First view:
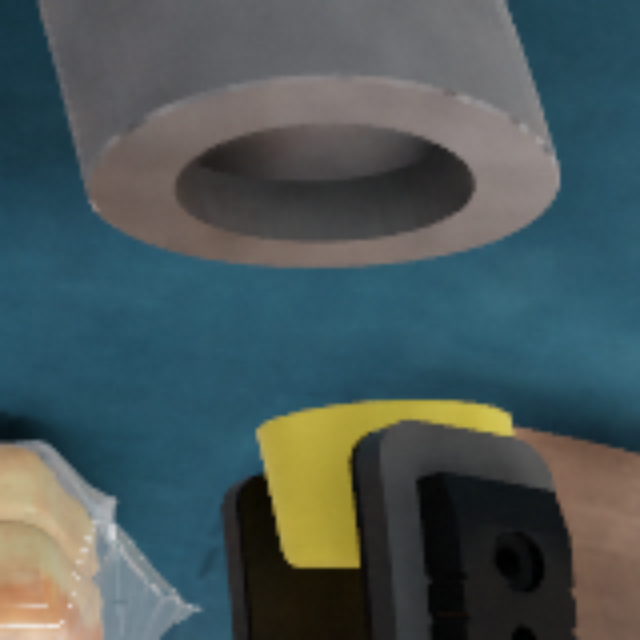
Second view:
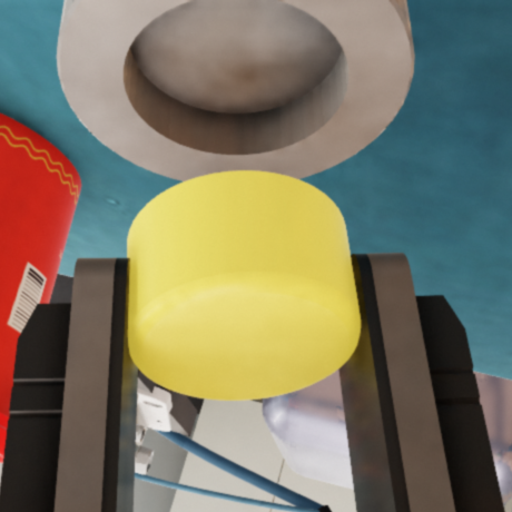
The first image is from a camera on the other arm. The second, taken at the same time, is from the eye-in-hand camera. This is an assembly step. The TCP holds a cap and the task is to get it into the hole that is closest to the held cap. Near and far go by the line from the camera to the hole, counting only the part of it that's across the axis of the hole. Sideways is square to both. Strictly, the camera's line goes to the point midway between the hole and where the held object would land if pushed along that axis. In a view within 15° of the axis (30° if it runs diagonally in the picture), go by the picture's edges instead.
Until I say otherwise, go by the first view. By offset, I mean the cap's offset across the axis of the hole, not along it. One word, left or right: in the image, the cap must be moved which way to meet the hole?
left
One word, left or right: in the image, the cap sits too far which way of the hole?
right
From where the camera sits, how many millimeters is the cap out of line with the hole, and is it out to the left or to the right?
1.3 mm, to the right
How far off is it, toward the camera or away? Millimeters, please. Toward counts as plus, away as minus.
-0.9 mm
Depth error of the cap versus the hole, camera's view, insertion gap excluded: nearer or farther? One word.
farther
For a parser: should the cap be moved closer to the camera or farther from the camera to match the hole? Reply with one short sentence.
It should be moved closer to the camera.
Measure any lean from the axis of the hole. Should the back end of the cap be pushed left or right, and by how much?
Left, 3°
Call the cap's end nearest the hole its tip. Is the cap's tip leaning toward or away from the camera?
It's leaning toward the camera.
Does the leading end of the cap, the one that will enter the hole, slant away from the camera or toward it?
toward
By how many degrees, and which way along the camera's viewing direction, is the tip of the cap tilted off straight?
6° toward the camera
